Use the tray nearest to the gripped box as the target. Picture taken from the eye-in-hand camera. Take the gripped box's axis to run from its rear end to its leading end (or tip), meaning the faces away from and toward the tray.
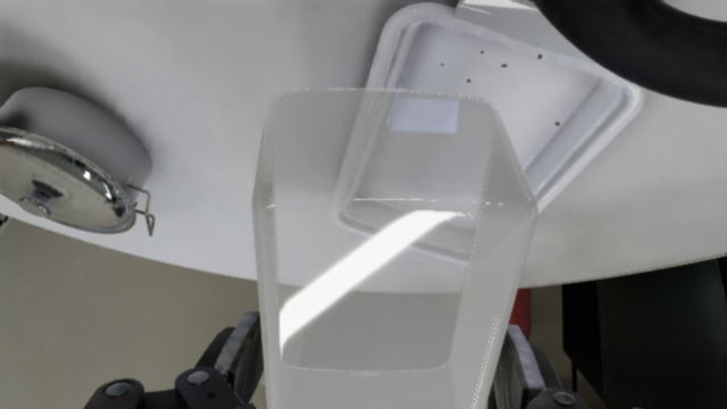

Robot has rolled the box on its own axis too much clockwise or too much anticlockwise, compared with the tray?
anticlockwise

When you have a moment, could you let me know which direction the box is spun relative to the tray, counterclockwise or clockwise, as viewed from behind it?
Counterclockwise

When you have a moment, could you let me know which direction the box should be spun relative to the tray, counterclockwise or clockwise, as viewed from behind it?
Clockwise

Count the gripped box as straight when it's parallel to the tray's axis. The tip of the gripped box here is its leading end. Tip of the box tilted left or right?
Left

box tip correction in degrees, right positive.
12.0

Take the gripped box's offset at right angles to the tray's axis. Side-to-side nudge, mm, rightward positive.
27.6 mm

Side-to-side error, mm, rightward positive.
-27.6 mm

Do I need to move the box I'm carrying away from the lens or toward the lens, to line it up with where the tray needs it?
I need to move it toward the lens.

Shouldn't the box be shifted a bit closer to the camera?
Yes

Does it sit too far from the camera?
Yes.

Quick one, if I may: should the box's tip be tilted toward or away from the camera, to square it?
Toward

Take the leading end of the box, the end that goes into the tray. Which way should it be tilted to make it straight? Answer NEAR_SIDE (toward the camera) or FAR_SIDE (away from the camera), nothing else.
NEAR_SIDE
